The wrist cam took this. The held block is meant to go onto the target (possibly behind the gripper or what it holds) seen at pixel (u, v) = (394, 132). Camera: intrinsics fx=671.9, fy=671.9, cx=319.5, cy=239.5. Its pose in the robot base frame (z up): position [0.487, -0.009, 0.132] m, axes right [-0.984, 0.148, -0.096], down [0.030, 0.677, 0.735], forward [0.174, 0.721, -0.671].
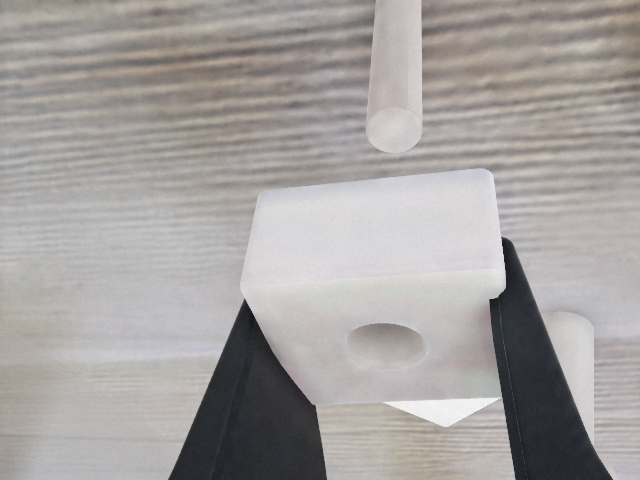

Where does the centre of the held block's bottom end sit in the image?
[387, 252]

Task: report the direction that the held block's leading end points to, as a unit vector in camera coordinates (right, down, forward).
[0.08, -0.75, 0.66]

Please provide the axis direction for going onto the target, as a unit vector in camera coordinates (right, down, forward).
[0.10, -0.74, 0.67]

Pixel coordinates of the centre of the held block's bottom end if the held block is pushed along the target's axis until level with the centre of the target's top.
[391, 159]

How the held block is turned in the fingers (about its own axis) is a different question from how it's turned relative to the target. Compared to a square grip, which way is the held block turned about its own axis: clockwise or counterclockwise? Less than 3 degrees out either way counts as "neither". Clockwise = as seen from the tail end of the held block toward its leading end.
clockwise

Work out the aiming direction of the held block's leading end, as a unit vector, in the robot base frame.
[0.01, -0.02, -1.00]

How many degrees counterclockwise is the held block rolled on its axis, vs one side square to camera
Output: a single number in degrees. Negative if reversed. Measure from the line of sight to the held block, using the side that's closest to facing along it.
+10

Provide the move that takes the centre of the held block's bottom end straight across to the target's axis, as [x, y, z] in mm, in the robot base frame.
[-0.8, -5.3, 0.0]

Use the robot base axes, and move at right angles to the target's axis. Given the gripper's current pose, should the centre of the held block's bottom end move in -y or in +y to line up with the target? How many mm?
5.3 mm -y

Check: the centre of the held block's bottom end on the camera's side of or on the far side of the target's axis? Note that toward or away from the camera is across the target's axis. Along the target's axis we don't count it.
far side

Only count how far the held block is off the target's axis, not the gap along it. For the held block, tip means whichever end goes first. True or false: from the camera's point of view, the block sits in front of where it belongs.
False
